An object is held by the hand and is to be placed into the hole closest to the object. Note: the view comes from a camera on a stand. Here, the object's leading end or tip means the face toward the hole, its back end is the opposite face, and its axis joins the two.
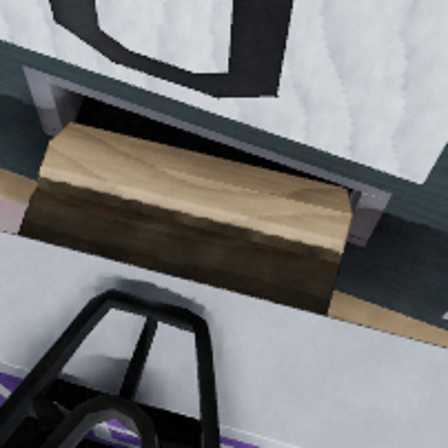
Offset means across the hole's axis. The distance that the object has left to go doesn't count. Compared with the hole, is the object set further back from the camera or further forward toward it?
Further forward

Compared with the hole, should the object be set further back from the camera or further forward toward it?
Further back

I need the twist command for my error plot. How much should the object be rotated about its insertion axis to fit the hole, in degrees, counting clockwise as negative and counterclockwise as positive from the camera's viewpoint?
-3°

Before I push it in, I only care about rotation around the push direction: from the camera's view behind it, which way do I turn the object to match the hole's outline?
Clockwise

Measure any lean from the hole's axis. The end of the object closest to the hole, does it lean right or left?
It leans left.

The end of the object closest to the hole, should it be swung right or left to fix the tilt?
It should be swung right.

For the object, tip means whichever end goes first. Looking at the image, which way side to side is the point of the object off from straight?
Left

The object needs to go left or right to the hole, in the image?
Left

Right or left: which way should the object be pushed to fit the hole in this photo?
It should be pushed to the left.

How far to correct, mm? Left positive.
1.4 mm

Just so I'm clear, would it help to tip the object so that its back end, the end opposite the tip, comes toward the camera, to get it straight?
No

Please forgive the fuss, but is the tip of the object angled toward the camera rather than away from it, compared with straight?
No

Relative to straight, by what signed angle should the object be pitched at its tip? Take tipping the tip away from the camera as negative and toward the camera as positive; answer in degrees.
+6°
